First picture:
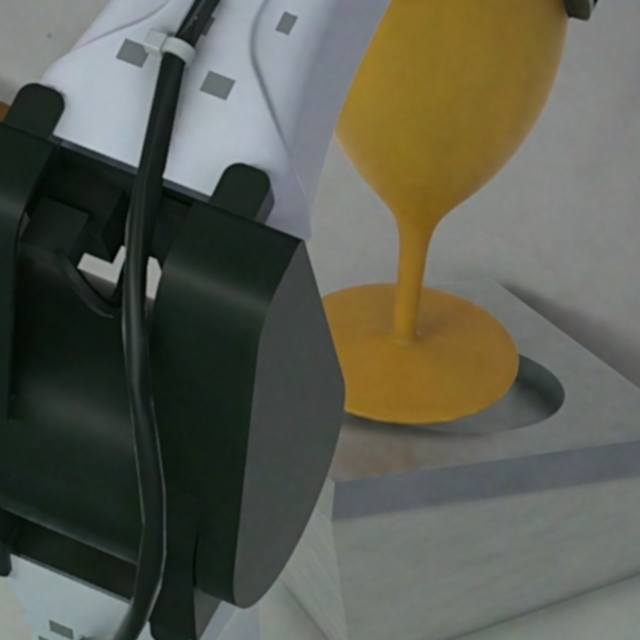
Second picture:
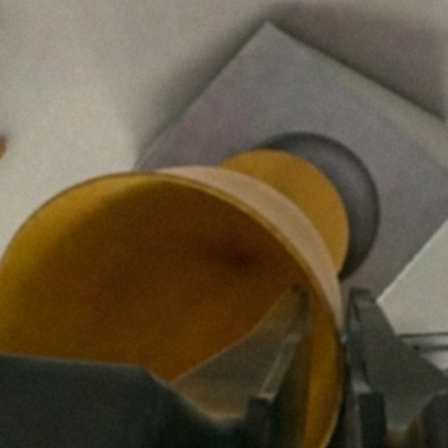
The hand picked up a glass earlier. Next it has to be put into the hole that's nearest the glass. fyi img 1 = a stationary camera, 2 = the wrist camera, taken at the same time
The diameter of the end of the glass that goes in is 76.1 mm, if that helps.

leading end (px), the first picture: (402, 354)
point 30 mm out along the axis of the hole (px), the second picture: (285, 206)
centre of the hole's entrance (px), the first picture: (445, 382)
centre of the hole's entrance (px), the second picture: (297, 212)

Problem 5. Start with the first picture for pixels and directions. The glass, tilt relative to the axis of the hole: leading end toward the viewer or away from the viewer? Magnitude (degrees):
13 degrees away

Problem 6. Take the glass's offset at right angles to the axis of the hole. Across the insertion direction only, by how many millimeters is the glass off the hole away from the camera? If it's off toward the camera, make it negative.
-6.0 mm

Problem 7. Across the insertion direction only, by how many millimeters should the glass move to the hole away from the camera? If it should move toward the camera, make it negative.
+6.0 mm
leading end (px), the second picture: (266, 232)
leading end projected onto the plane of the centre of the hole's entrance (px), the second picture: (271, 233)
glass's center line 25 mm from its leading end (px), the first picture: (408, 292)
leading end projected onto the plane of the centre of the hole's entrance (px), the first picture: (398, 385)

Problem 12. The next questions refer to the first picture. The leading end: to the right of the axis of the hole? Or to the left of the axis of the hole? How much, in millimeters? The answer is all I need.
15.2 mm left

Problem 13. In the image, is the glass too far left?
Yes
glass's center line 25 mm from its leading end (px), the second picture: (256, 242)
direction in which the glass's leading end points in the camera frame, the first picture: [-0.07, 0.79, 0.61]
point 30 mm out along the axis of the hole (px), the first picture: (455, 298)
